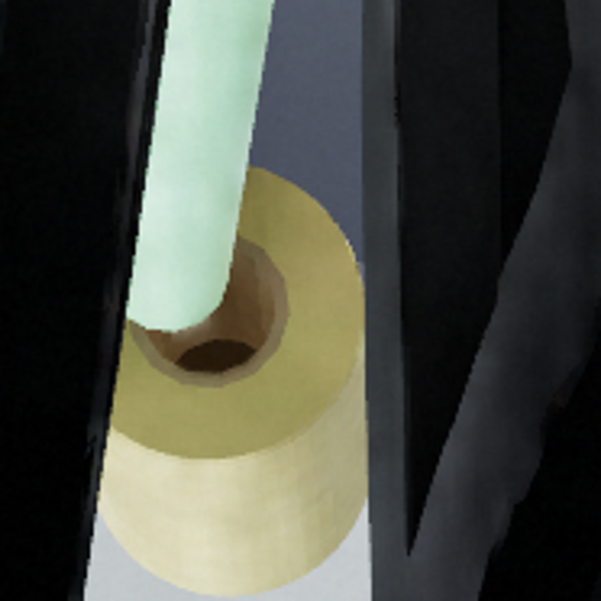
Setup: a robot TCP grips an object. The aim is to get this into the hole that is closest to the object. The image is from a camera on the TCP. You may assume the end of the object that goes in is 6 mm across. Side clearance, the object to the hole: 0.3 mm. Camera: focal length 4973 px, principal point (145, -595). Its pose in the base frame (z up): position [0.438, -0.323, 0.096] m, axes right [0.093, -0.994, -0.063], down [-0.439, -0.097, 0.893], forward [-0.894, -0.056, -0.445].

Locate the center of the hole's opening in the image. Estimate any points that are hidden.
(208, 307)
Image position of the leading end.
(166, 272)
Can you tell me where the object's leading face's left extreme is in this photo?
(104, 280)
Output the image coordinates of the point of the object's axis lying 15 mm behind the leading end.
(182, 148)
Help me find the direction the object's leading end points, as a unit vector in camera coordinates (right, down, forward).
[-0.05, 0.53, 0.85]
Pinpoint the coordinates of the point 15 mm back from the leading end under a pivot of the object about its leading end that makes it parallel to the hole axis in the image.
(149, 176)
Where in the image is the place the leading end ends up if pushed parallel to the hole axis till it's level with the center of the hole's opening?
(171, 301)
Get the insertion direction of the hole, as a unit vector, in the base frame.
[-0.99, -0.15, 0.00]
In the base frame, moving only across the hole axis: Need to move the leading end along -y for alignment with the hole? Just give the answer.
Yes
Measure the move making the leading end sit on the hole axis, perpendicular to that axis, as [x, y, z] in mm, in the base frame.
[0.3, -1.8, 0.3]
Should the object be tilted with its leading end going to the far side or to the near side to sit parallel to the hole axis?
Far side
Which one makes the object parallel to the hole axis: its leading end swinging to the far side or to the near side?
Far side
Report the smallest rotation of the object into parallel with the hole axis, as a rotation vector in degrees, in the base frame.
[1, -5, 6]
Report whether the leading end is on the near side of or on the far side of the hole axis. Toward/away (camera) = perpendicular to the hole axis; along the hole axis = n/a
Far side
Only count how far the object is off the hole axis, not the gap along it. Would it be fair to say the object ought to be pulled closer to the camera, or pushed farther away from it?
pulled
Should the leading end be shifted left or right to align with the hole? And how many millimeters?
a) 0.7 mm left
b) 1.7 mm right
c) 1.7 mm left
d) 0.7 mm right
b
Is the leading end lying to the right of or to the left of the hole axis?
Left
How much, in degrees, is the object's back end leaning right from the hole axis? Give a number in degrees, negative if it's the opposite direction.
6.6
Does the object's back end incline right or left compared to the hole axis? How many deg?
6.6° right
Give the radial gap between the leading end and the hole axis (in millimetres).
1.8
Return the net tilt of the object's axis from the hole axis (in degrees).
7.8
